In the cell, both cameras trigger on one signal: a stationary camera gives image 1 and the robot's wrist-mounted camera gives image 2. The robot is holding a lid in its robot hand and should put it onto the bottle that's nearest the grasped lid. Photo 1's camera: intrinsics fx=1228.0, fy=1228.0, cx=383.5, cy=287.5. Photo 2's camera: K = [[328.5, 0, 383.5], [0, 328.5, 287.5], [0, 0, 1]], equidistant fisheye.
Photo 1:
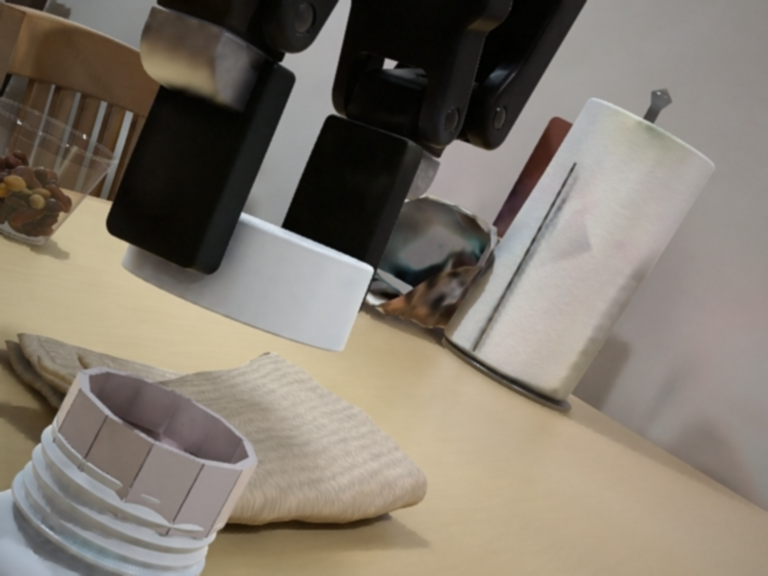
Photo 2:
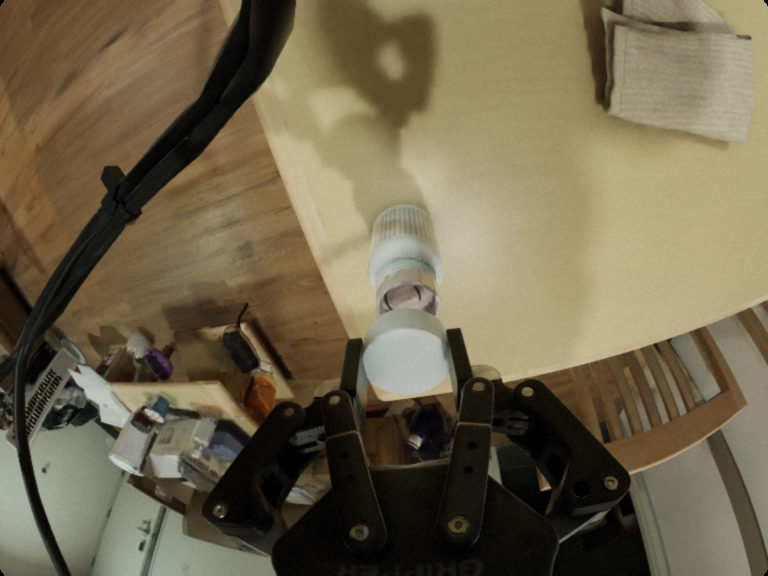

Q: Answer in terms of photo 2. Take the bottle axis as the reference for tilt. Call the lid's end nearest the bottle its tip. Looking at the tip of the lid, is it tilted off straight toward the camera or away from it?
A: Away

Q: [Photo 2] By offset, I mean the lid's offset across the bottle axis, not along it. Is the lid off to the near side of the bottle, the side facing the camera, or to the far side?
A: far

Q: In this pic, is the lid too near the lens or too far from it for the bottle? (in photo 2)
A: Too far

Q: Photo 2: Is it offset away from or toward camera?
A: Away

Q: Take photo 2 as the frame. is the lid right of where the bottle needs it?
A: no

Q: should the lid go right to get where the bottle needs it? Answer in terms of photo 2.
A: yes
